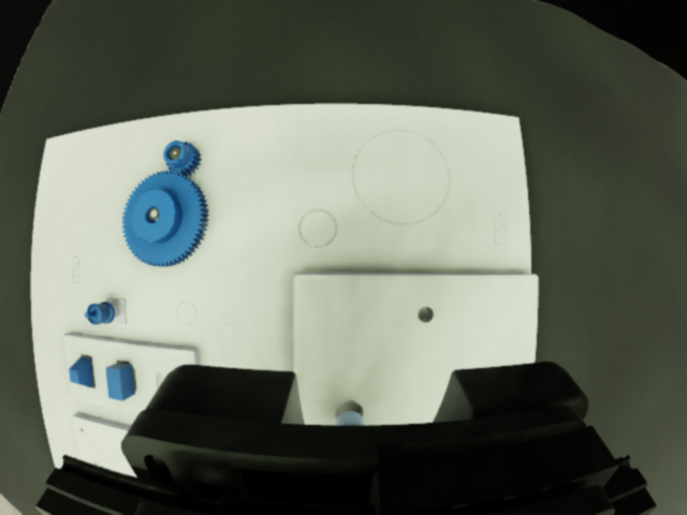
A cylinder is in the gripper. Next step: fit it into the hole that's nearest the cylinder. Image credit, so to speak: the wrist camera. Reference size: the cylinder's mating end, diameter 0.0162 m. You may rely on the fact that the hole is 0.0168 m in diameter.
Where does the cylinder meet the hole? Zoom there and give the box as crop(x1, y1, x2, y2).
crop(290, 390, 400, 500)
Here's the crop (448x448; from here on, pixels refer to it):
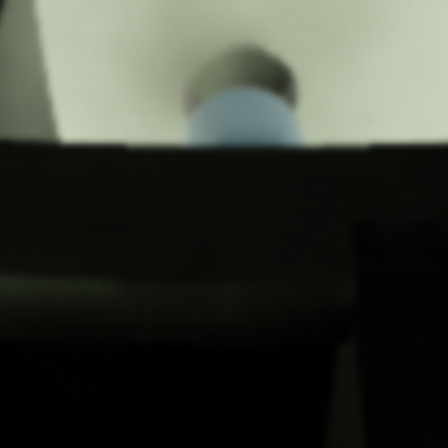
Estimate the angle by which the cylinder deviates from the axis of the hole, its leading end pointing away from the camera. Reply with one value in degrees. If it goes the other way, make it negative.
8
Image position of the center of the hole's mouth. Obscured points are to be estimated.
[239, 97]
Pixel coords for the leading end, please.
[243, 141]
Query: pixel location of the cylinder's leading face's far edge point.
[245, 196]
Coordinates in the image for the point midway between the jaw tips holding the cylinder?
[245, 194]
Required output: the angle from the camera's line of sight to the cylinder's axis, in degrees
16°
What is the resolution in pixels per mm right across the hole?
6.9
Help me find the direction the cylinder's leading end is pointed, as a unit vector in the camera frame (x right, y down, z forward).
[0.00, 0.19, 0.98]
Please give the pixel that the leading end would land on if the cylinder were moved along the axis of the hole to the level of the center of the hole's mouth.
[241, 96]
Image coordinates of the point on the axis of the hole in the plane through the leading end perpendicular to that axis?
[241, 143]
